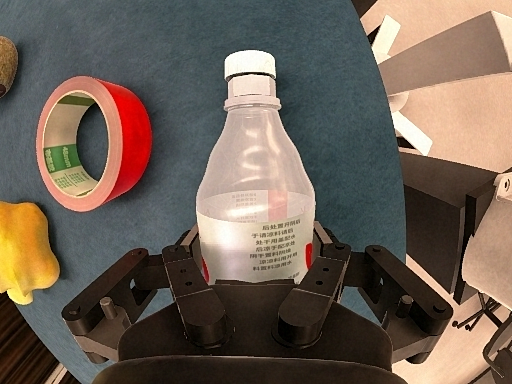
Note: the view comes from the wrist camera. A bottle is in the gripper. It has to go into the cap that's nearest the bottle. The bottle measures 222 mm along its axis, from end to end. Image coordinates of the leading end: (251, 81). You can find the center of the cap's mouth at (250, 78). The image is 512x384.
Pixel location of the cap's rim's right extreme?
(272, 77)
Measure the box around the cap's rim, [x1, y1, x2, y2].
[228, 72, 272, 83]
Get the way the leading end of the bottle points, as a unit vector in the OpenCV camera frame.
[-0.03, -0.98, -0.21]
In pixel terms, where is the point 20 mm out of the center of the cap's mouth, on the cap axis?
(251, 108)
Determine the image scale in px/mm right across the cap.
1.6
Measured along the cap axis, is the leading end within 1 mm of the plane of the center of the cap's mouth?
no
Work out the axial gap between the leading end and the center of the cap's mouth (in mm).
5 mm
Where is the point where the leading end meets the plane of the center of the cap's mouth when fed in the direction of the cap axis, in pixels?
(251, 72)
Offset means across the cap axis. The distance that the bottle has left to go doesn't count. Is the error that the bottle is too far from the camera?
No
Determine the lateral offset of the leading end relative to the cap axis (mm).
15 mm
